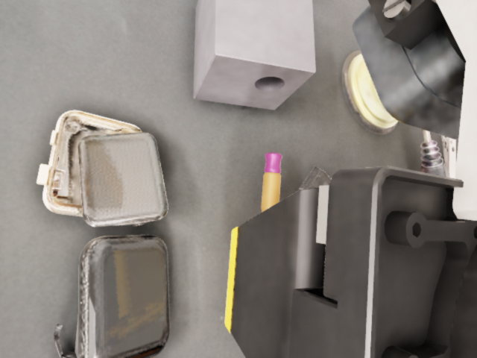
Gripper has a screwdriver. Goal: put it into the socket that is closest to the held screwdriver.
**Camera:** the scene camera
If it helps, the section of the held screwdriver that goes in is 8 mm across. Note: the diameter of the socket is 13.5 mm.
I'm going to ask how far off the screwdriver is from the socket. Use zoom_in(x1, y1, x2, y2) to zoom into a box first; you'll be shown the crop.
zoom_in(210, 50, 400, 240)
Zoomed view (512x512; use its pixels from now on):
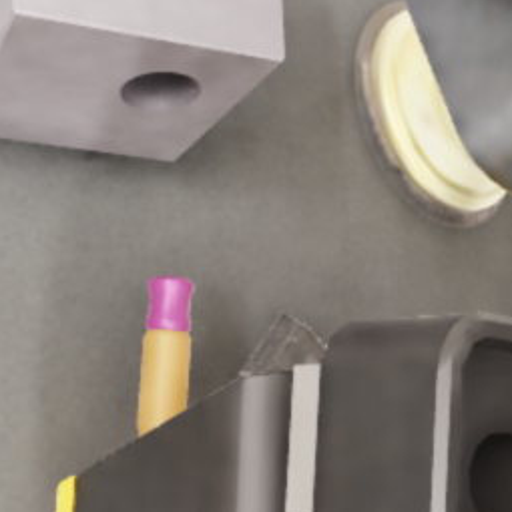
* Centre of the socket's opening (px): [160, 91]
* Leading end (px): [171, 279]
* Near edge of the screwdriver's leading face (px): [171, 275]
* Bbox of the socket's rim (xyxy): [119, 72, 200, 110]
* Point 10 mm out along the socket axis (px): [161, 147]
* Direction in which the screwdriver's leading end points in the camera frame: [0.08, -0.99, 0.08]
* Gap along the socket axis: 0.030 m
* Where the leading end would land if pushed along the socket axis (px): [167, 115]
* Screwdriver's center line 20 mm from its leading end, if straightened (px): [174, 395]

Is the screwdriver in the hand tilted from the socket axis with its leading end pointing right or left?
Right

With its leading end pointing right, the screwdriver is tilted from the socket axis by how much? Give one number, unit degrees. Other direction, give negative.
5

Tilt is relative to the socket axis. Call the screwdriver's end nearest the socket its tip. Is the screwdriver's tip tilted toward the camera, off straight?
Yes.

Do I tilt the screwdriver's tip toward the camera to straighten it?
No.

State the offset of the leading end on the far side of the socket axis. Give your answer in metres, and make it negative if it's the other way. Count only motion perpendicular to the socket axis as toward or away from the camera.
0.009

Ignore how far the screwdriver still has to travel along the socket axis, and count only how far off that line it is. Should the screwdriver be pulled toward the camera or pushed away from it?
pulled
